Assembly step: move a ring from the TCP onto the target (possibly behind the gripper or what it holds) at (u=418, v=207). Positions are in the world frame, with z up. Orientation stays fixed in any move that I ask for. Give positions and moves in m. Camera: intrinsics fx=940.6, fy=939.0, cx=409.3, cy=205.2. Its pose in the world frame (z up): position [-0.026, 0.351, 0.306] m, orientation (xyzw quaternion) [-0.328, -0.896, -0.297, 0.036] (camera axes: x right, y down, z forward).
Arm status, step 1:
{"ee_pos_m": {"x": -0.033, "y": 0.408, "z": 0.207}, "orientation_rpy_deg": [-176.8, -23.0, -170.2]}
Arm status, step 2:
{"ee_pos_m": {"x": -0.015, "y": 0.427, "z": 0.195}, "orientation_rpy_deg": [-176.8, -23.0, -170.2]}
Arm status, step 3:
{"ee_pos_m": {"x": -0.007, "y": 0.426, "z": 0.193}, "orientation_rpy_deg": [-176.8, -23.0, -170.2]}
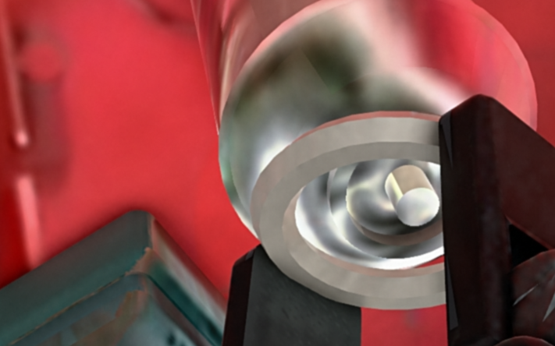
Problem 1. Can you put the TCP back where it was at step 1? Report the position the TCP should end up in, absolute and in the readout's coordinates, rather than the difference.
{"x": -0.033, "y": 0.408, "z": 0.207}

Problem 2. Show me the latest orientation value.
[-176.8, -23.0, -170.2]
